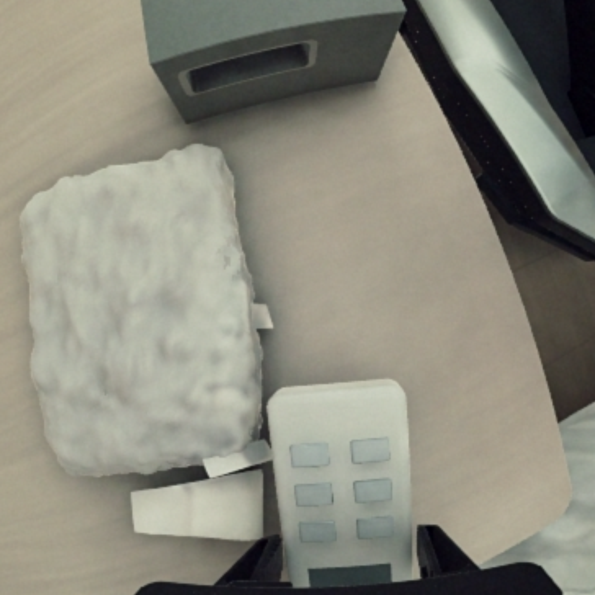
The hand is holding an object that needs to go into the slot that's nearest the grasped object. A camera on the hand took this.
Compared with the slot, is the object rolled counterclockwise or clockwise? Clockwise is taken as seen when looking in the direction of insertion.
counterclockwise
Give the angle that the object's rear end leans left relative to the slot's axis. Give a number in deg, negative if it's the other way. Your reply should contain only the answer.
10
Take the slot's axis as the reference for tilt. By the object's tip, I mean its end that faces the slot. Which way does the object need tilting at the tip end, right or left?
Left
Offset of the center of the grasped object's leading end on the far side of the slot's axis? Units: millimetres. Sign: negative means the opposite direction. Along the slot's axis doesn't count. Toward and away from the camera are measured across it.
-6.3
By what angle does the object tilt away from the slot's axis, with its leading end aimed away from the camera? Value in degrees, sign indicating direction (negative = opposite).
4
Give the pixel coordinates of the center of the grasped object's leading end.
[335, 385]
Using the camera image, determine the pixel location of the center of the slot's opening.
[249, 67]
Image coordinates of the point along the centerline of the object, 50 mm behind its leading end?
[345, 507]
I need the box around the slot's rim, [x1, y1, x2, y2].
[183, 41, 310, 94]
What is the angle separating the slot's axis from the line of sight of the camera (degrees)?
59°
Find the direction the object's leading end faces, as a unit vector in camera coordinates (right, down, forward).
[-0.09, -1.00, 0.02]
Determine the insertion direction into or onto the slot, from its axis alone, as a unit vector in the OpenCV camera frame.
[-0.26, -0.97, -0.04]
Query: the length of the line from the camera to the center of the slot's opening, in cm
19.3 cm
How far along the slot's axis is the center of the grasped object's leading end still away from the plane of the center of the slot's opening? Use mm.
135.6 mm
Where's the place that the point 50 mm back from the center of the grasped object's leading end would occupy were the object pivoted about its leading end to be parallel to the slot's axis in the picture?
[365, 499]
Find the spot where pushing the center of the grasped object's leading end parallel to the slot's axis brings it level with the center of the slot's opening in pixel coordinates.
[248, 59]
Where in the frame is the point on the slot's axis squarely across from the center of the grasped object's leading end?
[333, 382]
